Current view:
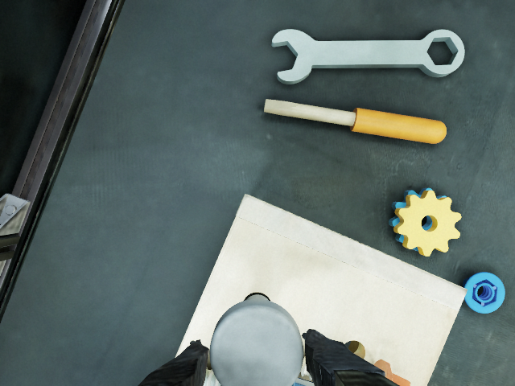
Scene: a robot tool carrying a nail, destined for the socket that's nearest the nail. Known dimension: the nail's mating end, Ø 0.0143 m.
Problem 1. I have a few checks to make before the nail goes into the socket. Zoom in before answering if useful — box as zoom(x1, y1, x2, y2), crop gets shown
zoom(210, 270, 320, 380)
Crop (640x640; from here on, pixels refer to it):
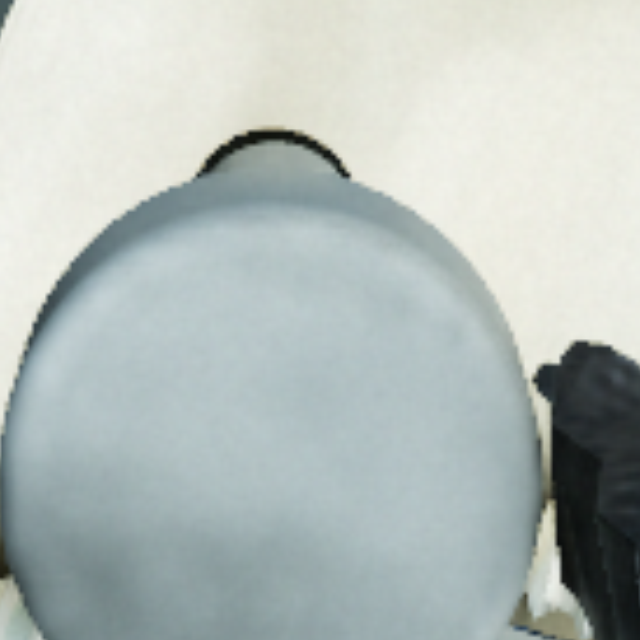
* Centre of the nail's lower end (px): x=274, y=224
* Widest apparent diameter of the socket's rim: 175 px
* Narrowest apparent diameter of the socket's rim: 171 px
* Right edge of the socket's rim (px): x=359, y=213
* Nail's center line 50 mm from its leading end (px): x=270, y=458
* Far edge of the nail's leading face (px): x=275, y=308
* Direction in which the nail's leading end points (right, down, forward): [0.00, 0.04, 1.00]
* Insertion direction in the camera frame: [-0.01, 0.00, 1.00]
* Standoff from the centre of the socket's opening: 8 mm
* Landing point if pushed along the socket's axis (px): x=273, y=196

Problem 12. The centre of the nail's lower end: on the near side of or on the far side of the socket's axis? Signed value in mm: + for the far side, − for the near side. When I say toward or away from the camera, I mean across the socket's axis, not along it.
-2

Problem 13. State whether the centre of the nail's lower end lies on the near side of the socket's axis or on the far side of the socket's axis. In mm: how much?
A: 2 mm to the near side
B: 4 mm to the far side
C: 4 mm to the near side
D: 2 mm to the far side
A

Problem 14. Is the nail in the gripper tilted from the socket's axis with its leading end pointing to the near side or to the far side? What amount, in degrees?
Far side, 2.0°
